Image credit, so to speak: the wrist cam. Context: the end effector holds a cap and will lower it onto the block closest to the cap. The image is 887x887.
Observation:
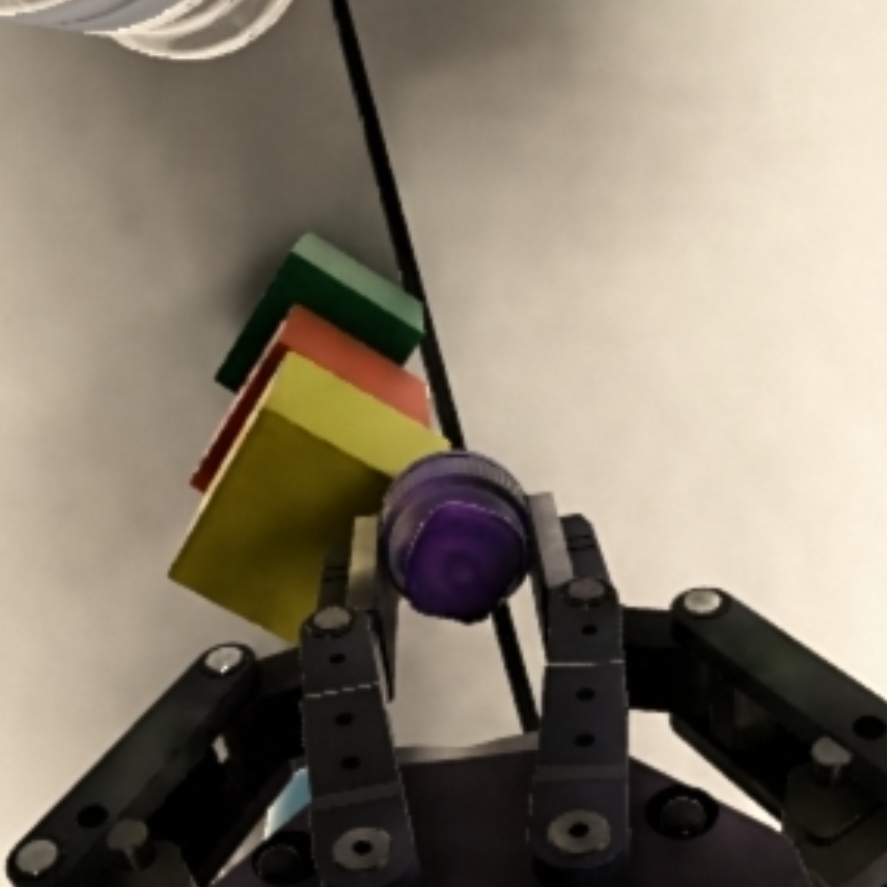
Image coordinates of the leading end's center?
[455, 519]
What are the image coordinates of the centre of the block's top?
[308, 549]
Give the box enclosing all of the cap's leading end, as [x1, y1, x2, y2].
[381, 449, 529, 586]
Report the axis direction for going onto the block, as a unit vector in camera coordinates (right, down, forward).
[-0.05, -0.24, 0.97]
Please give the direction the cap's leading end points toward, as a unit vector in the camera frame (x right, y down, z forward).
[-0.02, -0.16, 0.99]
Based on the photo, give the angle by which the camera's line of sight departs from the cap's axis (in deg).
20
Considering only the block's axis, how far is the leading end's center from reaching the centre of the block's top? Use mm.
5.5 mm
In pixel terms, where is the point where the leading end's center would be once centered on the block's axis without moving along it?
[305, 560]
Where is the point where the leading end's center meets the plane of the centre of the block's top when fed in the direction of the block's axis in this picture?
[454, 509]
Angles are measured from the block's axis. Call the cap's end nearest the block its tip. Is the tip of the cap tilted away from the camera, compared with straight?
Yes
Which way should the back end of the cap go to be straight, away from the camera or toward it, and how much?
Away from the camera, 4 degrees.
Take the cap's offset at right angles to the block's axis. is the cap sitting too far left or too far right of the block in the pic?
too far right
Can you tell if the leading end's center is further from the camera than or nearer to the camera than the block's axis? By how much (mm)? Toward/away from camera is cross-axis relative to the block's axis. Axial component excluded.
11.8 mm nearer
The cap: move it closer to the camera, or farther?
Farther
